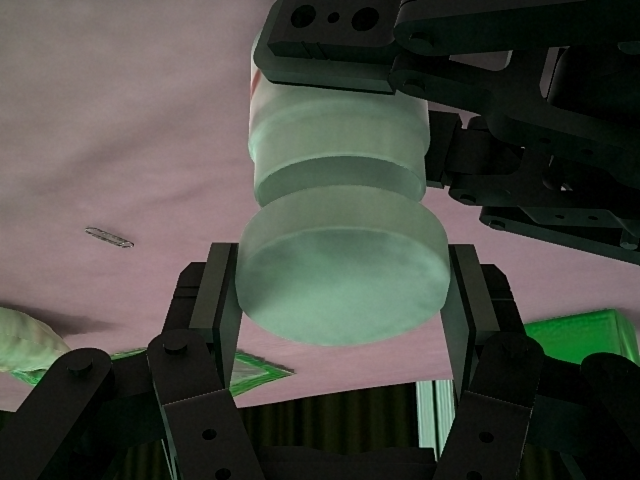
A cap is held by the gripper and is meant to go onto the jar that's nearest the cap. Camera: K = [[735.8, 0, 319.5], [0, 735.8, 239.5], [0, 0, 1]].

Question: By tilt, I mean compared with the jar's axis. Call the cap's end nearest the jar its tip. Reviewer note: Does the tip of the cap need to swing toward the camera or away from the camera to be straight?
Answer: The tip needs to swing 15° toward the camera.
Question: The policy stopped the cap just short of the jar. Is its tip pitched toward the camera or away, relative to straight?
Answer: Its tip is pitched away from the camera.
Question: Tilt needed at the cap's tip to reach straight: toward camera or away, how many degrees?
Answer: Toward, 15°
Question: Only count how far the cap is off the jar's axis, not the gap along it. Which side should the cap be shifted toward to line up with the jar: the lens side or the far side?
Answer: the lens side
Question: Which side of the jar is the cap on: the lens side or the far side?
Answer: the far side
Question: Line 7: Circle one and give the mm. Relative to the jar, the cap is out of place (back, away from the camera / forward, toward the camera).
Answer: Back, away from the camera, 2.3 mm
